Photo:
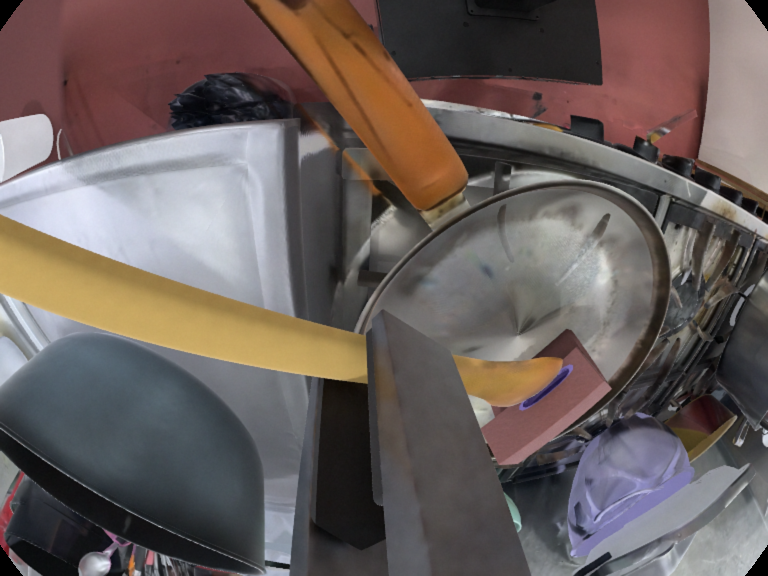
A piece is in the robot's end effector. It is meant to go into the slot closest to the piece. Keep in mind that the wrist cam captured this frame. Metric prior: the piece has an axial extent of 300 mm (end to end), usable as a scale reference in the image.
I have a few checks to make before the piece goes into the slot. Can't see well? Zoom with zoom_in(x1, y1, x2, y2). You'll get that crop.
zoom_in(360, 240, 590, 470)
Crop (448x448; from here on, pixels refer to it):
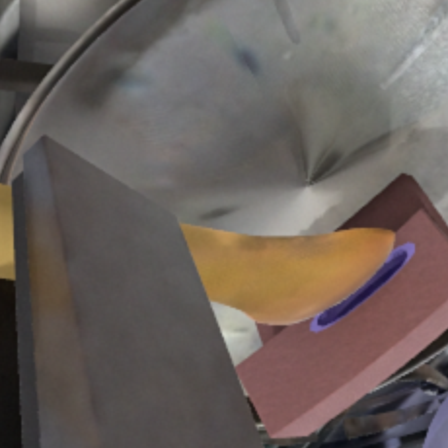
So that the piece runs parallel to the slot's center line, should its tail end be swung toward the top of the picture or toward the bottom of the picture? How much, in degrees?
Up, 6°
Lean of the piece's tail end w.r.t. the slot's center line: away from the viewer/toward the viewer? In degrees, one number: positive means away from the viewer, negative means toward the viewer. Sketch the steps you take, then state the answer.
Leading end at (361, 282)
50 mm back along its center line: (315, 277)
If it were straight, that would be at (304, 252)
The difference has a component of 21.1 px toward the viewer
At about 2.99 px/mm, that's 21.1 / 2.99 = 7.1 mm
Its tail end leans asin(7.1 / 50) = 8° that way, so its leading end points away from the viewer
Final answer: -8
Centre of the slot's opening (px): (362, 288)
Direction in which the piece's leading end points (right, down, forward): [0.69, 0.29, 0.67]
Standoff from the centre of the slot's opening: 3.2 mm
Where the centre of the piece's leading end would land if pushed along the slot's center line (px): (363, 283)
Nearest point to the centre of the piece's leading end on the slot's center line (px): (359, 287)
